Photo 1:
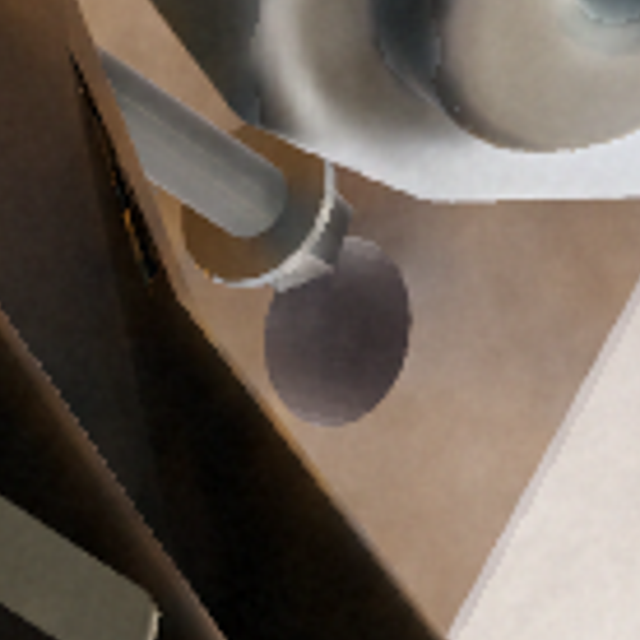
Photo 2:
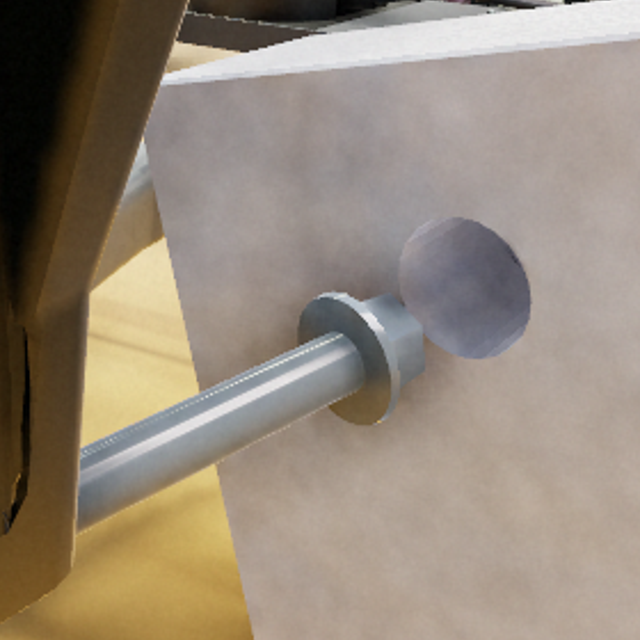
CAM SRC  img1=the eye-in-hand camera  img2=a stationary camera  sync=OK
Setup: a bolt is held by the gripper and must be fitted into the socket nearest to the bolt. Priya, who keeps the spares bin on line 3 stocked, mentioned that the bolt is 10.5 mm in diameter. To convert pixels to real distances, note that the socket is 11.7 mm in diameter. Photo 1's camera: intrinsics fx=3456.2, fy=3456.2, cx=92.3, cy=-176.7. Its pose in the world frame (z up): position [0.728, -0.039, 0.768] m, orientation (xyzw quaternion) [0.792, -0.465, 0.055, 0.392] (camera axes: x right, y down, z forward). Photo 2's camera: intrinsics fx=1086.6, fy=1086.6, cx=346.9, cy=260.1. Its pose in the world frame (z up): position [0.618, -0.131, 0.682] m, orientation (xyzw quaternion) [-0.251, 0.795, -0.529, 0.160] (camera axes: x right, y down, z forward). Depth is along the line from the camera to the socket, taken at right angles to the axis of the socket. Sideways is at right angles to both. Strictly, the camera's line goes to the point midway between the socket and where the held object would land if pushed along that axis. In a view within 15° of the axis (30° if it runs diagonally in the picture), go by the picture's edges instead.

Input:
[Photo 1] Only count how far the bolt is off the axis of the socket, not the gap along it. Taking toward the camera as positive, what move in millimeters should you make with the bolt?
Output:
1 mm
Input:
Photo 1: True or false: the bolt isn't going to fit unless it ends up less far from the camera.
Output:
True
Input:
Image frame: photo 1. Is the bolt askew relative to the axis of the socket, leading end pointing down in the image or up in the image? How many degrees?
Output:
down, 12 degrees
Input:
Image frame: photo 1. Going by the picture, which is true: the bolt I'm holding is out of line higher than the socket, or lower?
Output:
higher
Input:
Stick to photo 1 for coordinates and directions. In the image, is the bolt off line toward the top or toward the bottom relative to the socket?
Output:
Toward the top
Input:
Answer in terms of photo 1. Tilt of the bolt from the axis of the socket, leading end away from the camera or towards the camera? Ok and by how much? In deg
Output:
away, 4 degrees
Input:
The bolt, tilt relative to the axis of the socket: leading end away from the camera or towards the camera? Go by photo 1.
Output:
away
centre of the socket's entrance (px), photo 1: (336, 331)
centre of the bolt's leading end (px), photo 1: (306, 236)
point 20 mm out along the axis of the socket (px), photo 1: (110, 274)
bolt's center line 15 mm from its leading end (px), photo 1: (167, 142)
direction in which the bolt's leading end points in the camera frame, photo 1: [0.58, 0.44, 0.68]
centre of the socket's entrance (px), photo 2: (462, 289)
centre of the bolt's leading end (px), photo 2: (398, 334)
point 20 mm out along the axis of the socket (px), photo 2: (309, 394)
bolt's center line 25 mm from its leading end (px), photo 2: (127, 467)
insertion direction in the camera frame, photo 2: [0.57, -0.31, 0.76]
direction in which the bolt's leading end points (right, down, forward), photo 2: [0.73, -0.30, 0.62]
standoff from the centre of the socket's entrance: 3 mm
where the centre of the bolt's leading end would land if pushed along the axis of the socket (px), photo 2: (419, 320)
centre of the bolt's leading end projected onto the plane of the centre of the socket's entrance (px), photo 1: (340, 245)
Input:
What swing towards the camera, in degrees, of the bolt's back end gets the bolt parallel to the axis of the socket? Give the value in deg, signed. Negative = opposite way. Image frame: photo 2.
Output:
11
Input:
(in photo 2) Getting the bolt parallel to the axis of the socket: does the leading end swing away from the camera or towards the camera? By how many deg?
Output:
away, 11 degrees
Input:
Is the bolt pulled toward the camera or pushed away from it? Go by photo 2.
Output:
pushed
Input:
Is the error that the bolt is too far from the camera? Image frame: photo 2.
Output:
Yes
